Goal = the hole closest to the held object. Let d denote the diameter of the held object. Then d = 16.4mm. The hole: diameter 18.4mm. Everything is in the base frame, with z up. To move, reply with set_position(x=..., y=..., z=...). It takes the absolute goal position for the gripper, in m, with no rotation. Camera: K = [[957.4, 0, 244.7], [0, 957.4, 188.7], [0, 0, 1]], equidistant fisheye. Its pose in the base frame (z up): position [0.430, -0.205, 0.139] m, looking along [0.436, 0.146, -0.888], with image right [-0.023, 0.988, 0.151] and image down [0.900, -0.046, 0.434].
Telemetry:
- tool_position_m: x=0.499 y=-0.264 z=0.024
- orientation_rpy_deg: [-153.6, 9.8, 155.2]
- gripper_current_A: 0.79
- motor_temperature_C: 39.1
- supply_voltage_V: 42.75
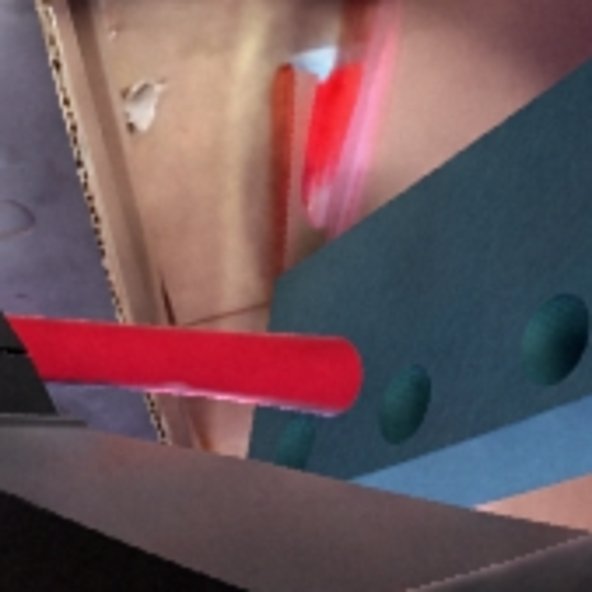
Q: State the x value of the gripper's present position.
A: 0.499 m
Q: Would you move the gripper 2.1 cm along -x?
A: set_position(x=0.478, y=-0.264, z=0.024)
